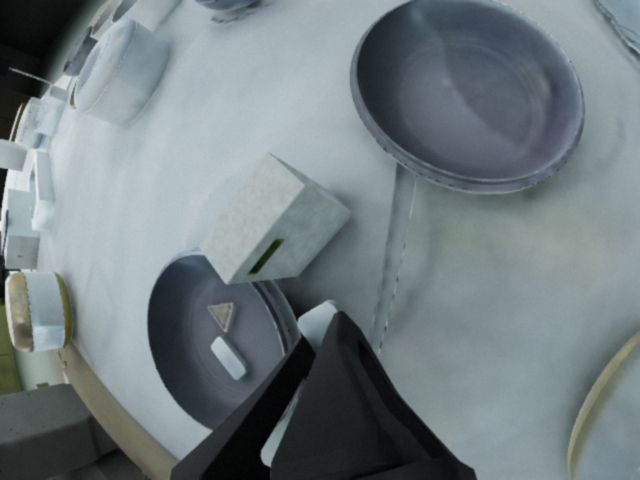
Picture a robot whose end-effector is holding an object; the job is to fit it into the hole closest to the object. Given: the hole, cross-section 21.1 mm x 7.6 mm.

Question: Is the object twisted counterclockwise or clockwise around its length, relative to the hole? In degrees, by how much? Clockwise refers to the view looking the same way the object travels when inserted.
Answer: counterclockwise, 1°

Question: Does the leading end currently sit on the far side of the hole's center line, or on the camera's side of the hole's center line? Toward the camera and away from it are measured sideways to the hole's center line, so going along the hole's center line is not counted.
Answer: camera's side

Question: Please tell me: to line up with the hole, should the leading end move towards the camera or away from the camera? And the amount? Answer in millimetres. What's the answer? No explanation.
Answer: away, 4.7 mm

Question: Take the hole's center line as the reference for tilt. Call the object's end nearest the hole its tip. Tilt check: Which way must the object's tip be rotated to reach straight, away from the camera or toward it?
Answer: The tip must be rotated 11° away from the camera.

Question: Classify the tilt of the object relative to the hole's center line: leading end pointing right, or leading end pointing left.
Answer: right

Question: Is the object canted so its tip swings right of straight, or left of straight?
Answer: Right
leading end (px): (313,308)
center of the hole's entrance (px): (265,257)
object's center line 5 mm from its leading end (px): (319,318)
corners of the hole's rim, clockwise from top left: (275,240), (283,241), (257,272), (248,273)
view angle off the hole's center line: 67°
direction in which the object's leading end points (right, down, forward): [-0.53, -0.83, 0.16]

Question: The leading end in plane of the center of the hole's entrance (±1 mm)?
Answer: no
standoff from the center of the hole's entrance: 33.8 mm
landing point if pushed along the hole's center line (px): (264,253)
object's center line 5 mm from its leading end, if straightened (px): (321,317)
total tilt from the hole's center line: 15°
